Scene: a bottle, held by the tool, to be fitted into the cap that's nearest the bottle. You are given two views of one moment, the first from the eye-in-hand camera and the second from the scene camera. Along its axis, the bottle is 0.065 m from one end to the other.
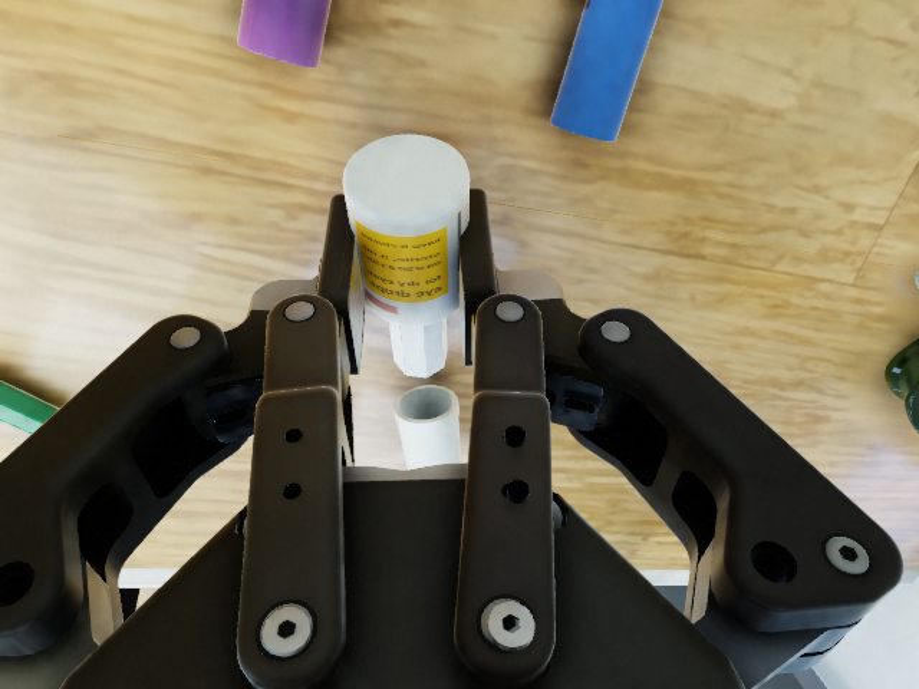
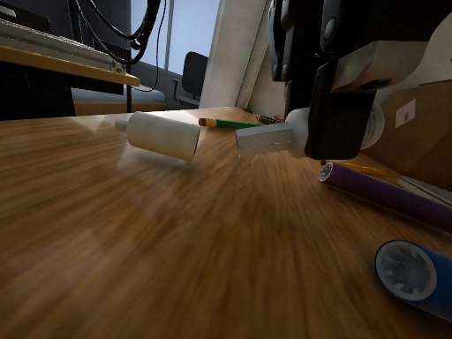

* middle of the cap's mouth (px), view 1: [425, 403]
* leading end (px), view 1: [420, 355]
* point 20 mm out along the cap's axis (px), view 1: [418, 346]
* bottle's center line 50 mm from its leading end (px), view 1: [410, 225]
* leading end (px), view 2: [237, 143]
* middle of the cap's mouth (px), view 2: [196, 144]
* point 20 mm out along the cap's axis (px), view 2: [233, 154]
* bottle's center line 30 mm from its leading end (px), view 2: [294, 135]
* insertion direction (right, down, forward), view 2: [-0.96, -0.22, -0.18]
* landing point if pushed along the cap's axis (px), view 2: [198, 133]
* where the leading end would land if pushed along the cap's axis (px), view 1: [428, 414]
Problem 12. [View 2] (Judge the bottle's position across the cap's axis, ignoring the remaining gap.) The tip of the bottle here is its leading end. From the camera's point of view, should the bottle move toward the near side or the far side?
Toward the far side.
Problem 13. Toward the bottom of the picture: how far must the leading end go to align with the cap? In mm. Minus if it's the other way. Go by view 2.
+6
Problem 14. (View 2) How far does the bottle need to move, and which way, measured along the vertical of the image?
6 mm toward the bottom
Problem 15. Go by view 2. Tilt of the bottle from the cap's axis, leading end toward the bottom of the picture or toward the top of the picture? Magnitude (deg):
down, 23°
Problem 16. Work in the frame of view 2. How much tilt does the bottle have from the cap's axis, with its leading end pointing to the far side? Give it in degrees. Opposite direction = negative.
+7
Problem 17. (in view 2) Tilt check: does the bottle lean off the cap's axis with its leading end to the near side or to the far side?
far side
